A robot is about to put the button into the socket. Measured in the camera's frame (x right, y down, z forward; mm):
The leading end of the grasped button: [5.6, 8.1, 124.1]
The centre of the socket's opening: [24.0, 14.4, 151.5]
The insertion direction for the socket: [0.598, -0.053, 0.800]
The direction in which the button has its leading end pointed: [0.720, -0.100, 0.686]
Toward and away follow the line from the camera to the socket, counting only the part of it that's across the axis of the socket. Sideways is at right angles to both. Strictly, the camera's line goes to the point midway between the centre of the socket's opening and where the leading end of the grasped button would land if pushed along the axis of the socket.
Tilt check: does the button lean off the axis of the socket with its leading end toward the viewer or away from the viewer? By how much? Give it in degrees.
toward, 10 deg
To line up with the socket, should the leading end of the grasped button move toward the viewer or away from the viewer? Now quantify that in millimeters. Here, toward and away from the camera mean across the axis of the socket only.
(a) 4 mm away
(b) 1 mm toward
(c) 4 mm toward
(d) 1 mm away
a
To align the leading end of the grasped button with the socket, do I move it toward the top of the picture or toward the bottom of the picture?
down
